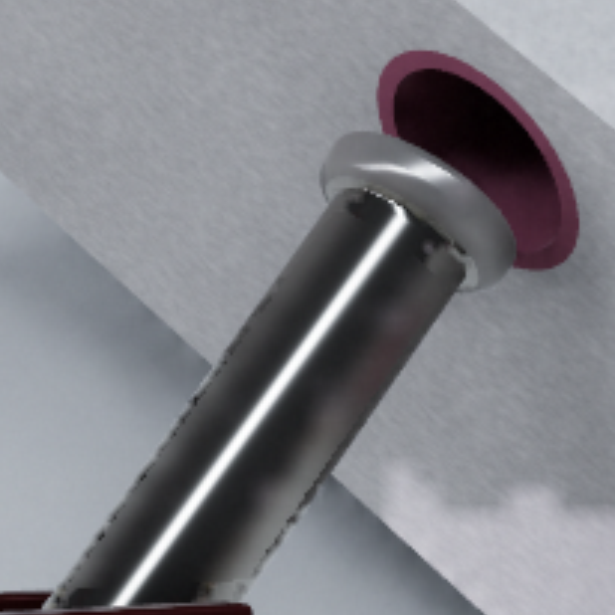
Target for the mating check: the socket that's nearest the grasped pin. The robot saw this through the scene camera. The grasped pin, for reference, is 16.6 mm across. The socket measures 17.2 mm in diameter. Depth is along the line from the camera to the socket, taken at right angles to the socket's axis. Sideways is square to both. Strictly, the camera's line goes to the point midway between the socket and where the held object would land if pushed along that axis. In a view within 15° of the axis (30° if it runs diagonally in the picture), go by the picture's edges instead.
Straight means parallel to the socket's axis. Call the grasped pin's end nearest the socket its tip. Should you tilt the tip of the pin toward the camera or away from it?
away
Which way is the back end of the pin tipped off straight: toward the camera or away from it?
The back end is tipped away from the camera.
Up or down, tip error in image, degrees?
Up 14°
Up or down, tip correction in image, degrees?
Down 14°
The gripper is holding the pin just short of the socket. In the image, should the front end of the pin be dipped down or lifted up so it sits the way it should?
down
